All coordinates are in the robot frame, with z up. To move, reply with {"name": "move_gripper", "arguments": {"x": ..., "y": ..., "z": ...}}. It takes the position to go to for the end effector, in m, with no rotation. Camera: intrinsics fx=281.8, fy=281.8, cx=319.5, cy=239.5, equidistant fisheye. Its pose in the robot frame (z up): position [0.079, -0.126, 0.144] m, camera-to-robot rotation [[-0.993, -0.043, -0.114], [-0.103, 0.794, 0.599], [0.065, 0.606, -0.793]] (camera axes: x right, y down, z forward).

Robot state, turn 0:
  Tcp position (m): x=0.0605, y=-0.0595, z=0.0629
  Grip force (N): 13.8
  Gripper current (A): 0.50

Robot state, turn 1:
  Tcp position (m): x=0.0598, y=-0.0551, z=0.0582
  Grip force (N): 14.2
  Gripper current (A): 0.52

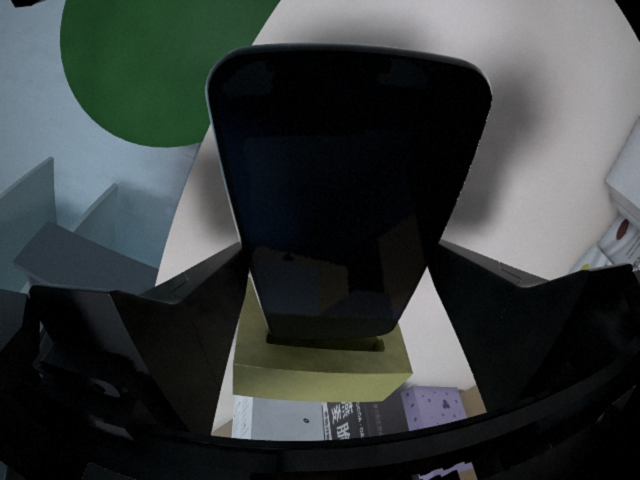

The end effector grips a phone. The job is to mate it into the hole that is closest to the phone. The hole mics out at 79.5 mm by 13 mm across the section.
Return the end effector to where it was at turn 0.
{"name": "move_gripper", "arguments": {"x": 0.0605, "y": -0.0595, "z": 0.0629}}
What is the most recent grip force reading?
14.2 N
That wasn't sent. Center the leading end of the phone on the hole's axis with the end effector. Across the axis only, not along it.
{"name": "move_gripper", "arguments": {"x": 0.0597, "y": -0.0551, "z": 0.0564}}
